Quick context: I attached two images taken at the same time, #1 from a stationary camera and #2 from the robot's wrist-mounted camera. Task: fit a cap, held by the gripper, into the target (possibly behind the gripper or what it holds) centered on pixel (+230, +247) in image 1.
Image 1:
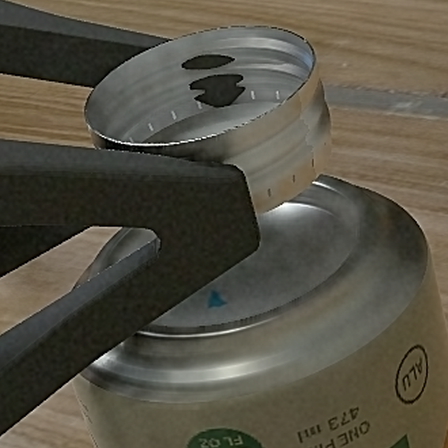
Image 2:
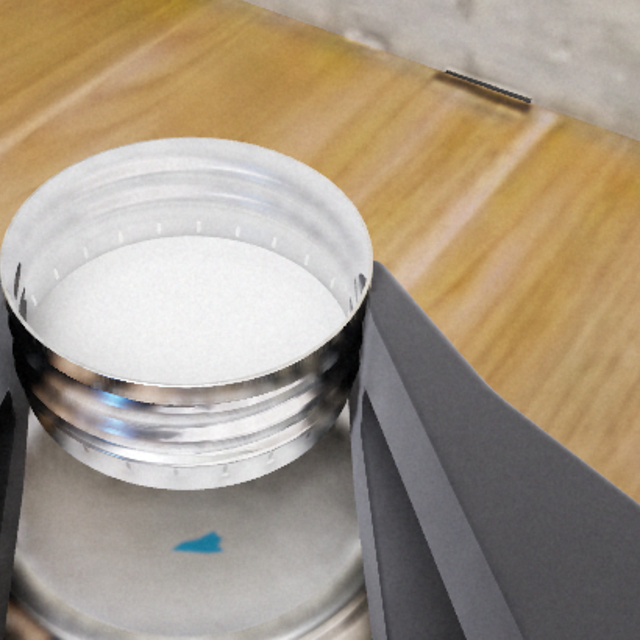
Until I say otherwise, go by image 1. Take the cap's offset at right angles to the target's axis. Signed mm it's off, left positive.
-2.6 mm

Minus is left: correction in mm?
-2.6 mm

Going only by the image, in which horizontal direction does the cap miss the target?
Rightward

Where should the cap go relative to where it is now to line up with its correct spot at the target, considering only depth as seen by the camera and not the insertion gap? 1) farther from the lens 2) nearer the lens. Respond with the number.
1
